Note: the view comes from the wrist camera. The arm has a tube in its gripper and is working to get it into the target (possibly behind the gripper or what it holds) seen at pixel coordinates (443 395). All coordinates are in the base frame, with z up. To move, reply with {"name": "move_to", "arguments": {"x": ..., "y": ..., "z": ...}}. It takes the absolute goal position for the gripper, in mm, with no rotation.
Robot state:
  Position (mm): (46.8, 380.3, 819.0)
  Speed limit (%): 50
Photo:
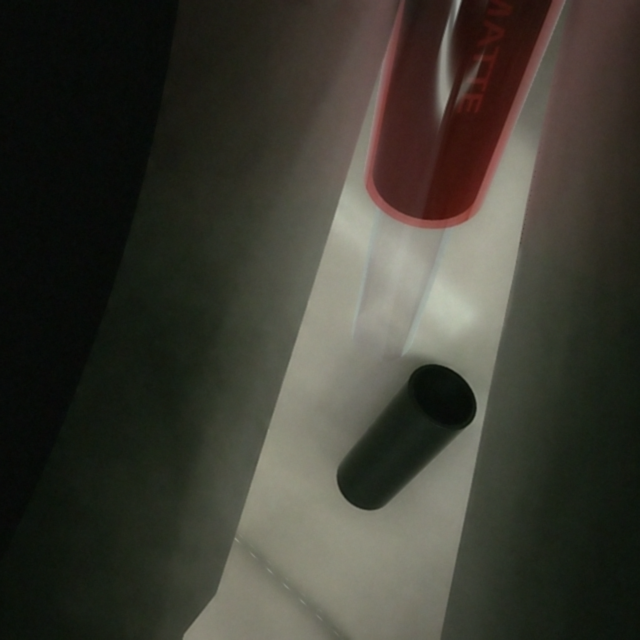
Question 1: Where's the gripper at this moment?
(46.8, 380.3, 819.0)
